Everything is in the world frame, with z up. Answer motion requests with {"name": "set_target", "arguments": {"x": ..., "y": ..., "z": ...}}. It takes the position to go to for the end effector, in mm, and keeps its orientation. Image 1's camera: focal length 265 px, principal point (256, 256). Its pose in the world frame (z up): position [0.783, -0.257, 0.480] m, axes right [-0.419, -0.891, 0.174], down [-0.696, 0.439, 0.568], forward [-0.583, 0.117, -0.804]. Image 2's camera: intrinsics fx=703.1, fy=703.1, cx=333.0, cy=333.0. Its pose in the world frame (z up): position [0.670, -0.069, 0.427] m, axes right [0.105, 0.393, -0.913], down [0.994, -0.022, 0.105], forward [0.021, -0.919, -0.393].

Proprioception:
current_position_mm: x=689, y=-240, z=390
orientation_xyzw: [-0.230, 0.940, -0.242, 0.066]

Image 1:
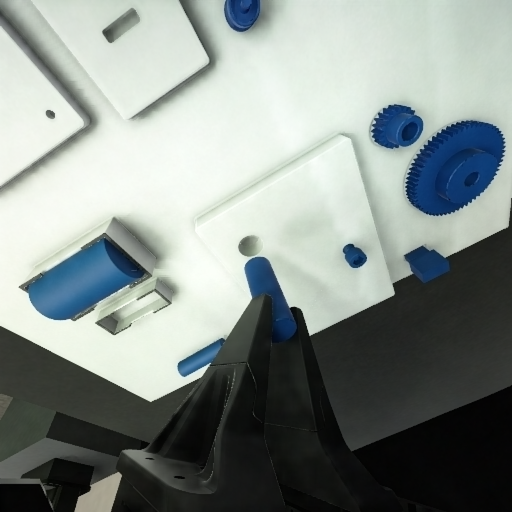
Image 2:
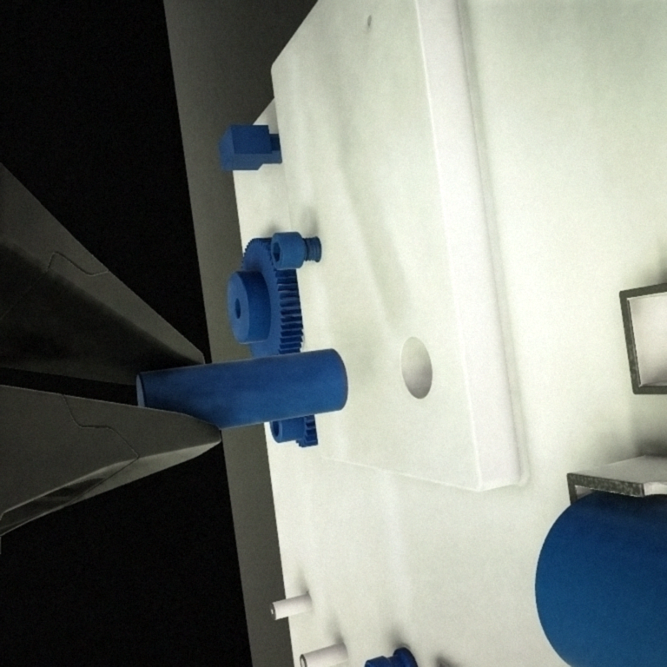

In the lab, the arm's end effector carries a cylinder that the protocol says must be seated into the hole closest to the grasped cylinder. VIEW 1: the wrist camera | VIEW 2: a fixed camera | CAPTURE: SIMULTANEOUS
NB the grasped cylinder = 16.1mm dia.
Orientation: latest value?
[-0.230, 0.940, -0.242, 0.066]
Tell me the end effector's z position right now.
390
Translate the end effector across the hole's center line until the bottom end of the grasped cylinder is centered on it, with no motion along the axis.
{"name": "set_target", "arguments": {"x": 689, "y": -240, "z": 390}}
